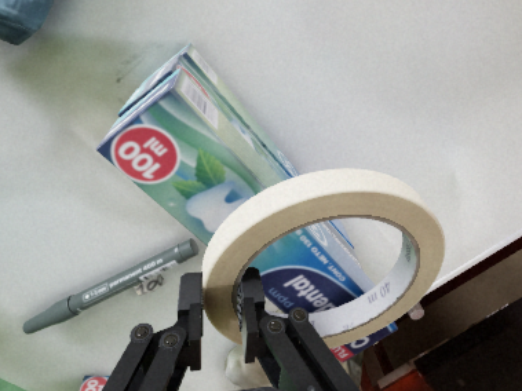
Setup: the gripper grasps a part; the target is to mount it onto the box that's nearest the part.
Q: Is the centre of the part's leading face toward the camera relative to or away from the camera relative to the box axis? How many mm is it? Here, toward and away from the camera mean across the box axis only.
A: toward, 0.8 mm
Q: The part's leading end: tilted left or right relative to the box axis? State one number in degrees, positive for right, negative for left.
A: -1
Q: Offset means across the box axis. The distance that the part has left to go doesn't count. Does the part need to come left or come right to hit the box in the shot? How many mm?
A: Left, 18.8 mm
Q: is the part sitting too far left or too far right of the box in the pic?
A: too far right
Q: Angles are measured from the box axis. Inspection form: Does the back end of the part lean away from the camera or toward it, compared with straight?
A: The back end leans 9° away from the camera.
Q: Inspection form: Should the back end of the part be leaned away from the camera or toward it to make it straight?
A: The back end should be leaned 9° toward the camera.
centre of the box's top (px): (277, 258)
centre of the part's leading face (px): (320, 262)
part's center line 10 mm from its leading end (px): (326, 280)
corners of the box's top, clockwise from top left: (92, 150), (172, 85), (399, 329), (342, 364)
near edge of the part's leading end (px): (302, 173)
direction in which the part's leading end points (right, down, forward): [-0.18, -0.55, 0.81]
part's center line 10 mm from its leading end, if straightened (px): (326, 278)
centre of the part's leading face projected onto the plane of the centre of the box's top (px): (315, 246)
